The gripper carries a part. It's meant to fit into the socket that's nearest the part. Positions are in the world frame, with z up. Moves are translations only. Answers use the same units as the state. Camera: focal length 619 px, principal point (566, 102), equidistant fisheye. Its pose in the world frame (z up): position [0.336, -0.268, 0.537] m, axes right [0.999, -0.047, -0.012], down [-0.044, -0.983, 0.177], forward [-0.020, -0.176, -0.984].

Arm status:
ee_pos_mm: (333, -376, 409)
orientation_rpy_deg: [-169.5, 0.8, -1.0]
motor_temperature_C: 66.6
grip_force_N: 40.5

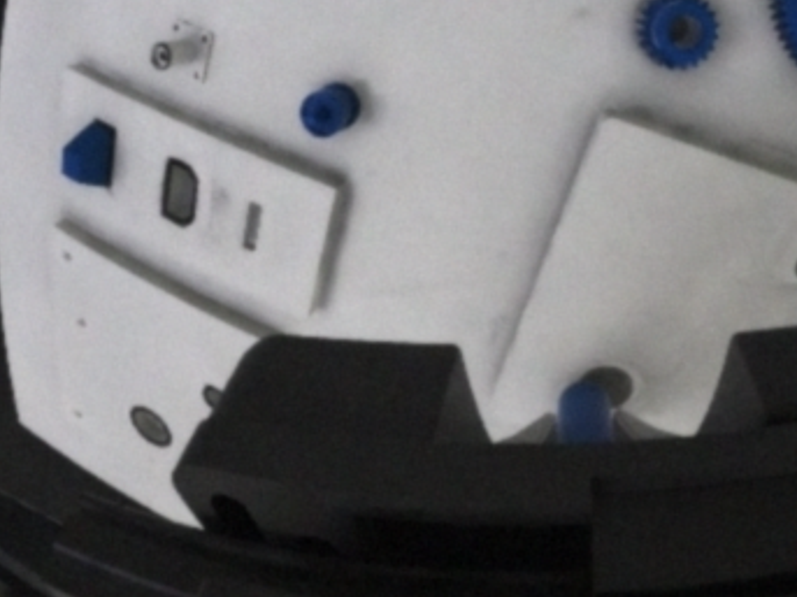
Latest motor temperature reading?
66.6 C
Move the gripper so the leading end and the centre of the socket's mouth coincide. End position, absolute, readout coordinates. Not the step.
(340, -373, 405)
